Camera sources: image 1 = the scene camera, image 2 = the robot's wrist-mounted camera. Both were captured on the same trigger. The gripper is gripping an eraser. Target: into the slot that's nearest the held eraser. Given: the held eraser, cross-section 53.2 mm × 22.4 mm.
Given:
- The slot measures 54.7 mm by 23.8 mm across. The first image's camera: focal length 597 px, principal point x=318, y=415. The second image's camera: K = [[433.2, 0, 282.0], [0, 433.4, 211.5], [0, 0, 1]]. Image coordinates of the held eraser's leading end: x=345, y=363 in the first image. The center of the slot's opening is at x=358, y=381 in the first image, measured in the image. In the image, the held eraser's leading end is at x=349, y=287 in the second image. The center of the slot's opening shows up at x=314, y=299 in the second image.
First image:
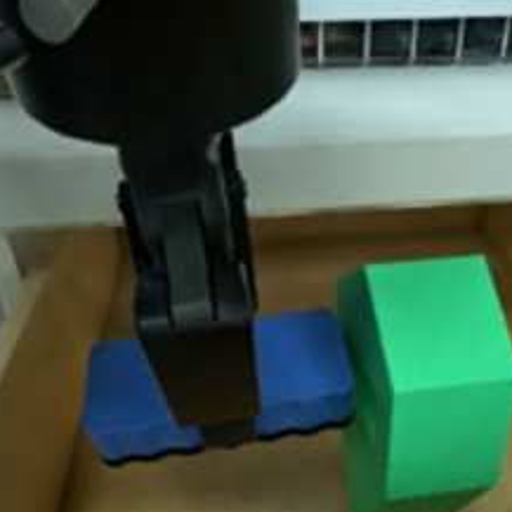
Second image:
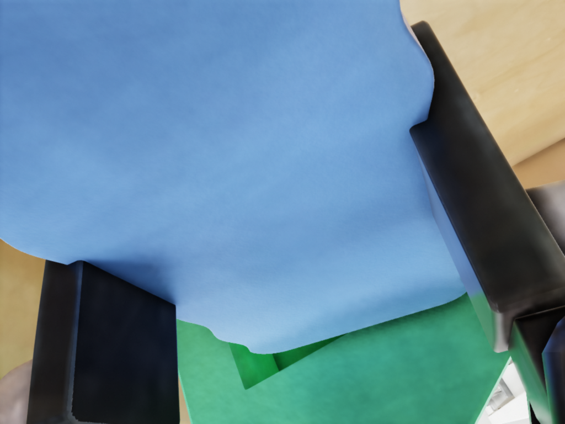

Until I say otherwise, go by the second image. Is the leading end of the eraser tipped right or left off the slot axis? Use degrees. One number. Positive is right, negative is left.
1
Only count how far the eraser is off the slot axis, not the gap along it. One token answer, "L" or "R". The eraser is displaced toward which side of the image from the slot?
R
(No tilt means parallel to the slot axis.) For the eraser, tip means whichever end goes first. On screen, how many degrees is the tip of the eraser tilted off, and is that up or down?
4°, down
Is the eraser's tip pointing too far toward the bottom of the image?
Yes
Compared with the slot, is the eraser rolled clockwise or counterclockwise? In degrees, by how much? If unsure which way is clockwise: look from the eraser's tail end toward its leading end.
Clockwise, 12°
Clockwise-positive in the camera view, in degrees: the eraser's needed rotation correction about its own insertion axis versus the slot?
-12°
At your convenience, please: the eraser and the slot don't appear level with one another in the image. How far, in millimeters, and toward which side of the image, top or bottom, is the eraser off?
Toward the top, 1 mm
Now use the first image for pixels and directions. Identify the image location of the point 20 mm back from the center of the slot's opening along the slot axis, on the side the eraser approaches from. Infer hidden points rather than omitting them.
x=312, y=387
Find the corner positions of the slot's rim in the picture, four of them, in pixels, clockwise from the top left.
x=345, y=325, x=377, y=396, x=374, y=444, x=344, y=369
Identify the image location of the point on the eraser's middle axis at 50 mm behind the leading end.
x=230, y=382
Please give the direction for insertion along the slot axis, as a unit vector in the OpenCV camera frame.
[0.98, -0.12, 0.14]
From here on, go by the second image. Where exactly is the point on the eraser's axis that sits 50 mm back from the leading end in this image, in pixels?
x=263, y=186
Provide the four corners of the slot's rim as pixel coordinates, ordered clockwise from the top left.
x=217, y=310, x=382, y=212, x=431, y=286, x=244, y=391
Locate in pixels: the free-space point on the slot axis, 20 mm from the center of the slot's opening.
x=286, y=279
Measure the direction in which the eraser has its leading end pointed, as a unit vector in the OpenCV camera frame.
[0.40, 0.46, 0.79]
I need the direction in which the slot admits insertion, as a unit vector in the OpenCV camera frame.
[0.39, 0.40, 0.83]
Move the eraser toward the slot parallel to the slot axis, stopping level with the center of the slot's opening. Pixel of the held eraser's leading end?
x=353, y=290
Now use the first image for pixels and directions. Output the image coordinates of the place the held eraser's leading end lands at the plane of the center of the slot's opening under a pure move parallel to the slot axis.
x=353, y=362
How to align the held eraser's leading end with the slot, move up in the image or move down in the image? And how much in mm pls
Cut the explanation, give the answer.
Down, 8 mm
